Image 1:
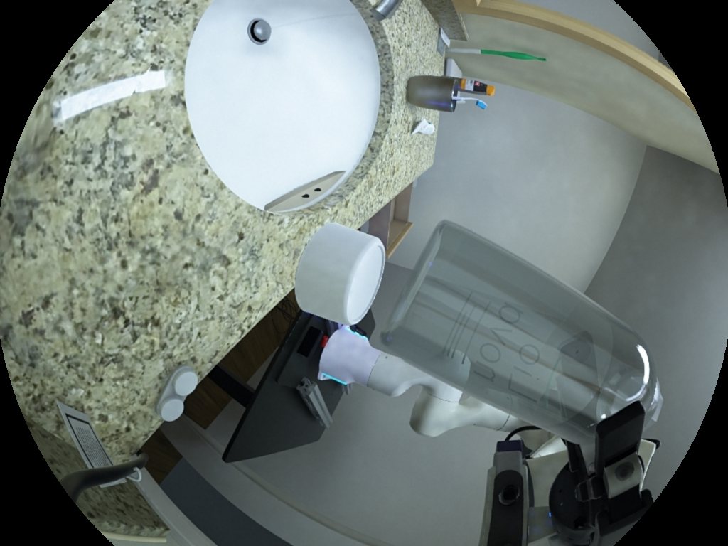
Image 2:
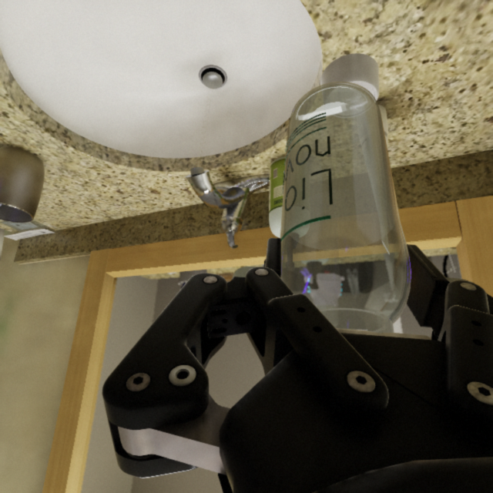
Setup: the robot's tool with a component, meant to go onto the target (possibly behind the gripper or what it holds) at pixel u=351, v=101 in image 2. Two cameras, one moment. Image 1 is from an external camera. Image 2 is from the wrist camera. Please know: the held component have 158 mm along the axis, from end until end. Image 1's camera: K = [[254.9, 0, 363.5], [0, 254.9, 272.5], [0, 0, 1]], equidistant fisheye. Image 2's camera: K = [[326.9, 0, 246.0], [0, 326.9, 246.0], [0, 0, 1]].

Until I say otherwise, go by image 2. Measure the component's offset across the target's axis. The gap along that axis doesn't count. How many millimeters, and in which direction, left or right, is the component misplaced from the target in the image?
11.9 mm, left
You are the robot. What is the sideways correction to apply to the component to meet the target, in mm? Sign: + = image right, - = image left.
+11.9 mm
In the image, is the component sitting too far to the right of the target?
No
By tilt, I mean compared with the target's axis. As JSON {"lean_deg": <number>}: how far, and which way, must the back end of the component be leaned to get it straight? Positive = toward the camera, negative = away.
{"lean_deg": -11}
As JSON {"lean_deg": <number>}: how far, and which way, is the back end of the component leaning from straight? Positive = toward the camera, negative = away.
{"lean_deg": 11}
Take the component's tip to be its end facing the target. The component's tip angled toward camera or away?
away
